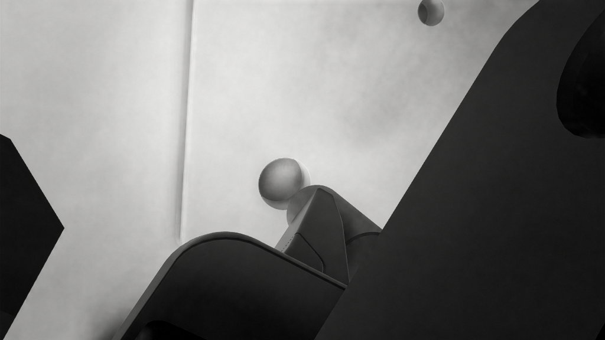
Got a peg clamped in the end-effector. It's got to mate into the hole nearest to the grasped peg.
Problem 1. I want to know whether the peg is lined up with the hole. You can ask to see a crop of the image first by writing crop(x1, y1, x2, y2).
crop(240, 110, 400, 270)
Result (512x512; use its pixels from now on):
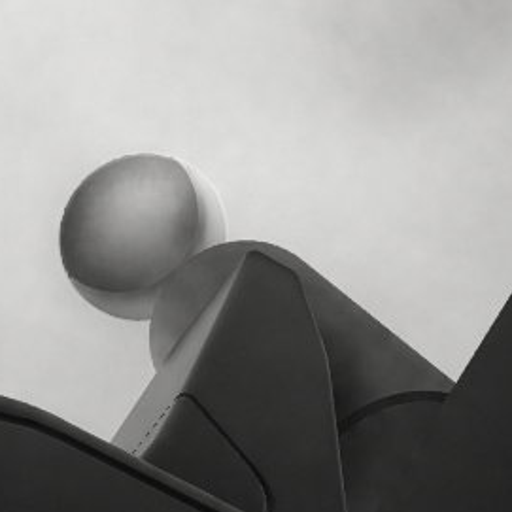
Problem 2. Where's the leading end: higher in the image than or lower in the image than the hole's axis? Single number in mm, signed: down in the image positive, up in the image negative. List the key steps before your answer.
Leading end at (240, 331), hole at (143, 237)
Gap along the axis ≈ 33.0 mm
Pushed straight in, it lands at (166, 260)
Its miss has a component of 24.3 px down in the image
Scale that way ≈ 9.82 px/mm
Offset = 24.3 / 9.82 = 2.5 mm
=> 2.5
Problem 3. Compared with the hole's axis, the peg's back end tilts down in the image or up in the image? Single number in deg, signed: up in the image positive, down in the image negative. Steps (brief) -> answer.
Leading end at (240, 331)
30 mm back along its center line: (335, 431)
If it were straight, that would be at (336, 423)
The difference has a component of 7.8 px down in the image
At about 13.64 px/mm, that's 7.8 / 13.64 = 0.6 mm
Its back end leans asin(0.6 / 30) = 1° that way, so its leading end points up in the image
=> -1
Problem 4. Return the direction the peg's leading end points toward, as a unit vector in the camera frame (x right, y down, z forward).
[-0.21, -0.17, 0.96]
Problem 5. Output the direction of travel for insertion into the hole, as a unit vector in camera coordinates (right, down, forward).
[-0.21, -0.15, 0.97]
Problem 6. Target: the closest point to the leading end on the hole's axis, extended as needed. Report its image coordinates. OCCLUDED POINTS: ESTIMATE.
(214, 304)
